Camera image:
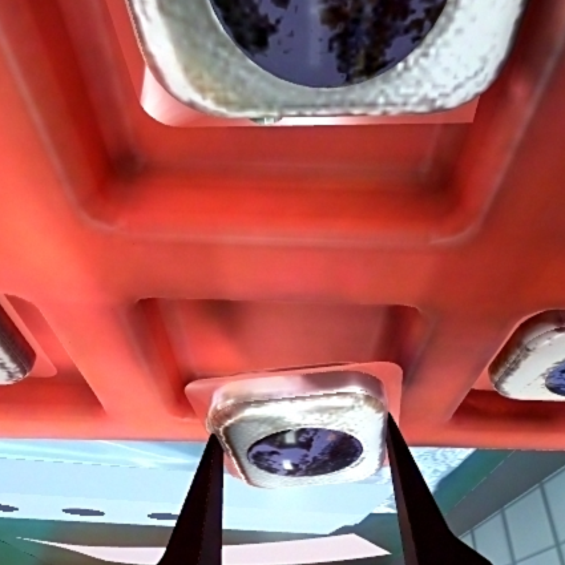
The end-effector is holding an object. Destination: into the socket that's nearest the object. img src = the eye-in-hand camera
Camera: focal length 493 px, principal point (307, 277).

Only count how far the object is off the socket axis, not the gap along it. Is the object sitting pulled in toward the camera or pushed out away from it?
Pushed out away from the camera, 8.6 mm.
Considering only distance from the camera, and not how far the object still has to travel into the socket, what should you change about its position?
Move it closer to the camera
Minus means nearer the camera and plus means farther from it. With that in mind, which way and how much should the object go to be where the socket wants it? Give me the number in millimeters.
-8.6 mm
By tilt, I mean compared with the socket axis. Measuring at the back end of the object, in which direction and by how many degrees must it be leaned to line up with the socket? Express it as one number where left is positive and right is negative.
+3°
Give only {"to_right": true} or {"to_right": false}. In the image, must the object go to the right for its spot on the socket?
{"to_right": false}
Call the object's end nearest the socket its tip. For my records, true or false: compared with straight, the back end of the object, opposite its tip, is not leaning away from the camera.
True
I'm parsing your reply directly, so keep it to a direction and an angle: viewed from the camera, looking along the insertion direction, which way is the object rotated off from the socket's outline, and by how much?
counterclockwise 9°
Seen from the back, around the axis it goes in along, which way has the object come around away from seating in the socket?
Counterclockwise
